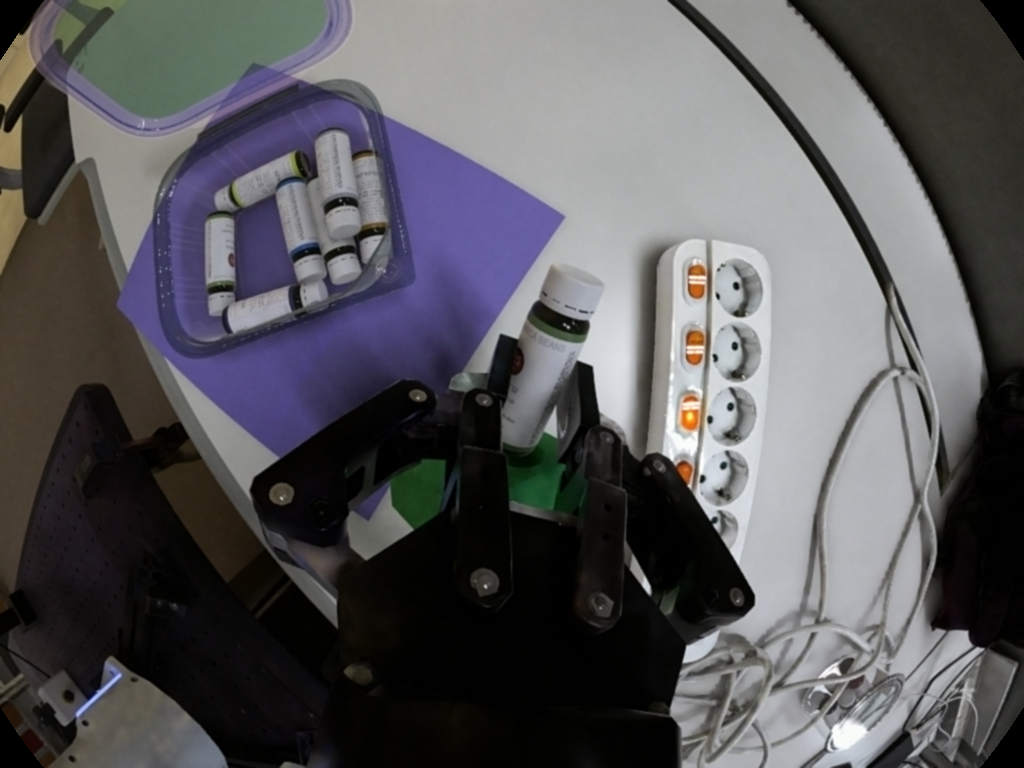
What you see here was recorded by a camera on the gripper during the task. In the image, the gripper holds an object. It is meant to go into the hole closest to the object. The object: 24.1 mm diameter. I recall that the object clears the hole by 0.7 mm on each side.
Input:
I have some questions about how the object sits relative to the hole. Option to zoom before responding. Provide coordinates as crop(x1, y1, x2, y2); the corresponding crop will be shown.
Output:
crop(360, 230, 650, 520)
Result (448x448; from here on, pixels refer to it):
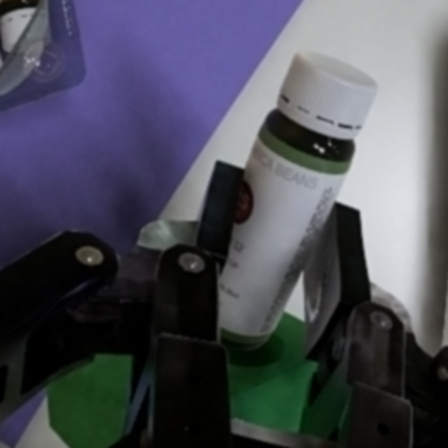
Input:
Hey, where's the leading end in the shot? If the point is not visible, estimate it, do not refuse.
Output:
[229, 325]
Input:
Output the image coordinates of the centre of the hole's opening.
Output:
[245, 345]
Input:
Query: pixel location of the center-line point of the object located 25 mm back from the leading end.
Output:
[259, 255]
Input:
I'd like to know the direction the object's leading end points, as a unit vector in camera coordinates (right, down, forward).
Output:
[-0.32, 0.82, 0.48]
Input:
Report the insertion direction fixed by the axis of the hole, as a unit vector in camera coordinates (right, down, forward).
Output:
[-0.08, 0.94, 0.35]
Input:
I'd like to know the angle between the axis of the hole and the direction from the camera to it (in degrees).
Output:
60°
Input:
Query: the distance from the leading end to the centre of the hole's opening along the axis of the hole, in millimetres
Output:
11.6 mm
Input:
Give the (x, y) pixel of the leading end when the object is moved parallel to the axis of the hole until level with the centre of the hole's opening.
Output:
[226, 360]
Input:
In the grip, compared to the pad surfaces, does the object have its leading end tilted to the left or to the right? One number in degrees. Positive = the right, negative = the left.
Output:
0
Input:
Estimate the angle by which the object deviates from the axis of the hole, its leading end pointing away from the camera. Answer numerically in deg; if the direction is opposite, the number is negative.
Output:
9
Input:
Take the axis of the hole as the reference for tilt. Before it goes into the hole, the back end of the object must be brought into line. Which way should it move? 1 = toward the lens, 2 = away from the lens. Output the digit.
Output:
2
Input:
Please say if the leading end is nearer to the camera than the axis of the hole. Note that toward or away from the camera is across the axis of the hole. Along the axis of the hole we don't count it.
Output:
yes
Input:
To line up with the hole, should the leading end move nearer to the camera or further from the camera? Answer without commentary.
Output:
further
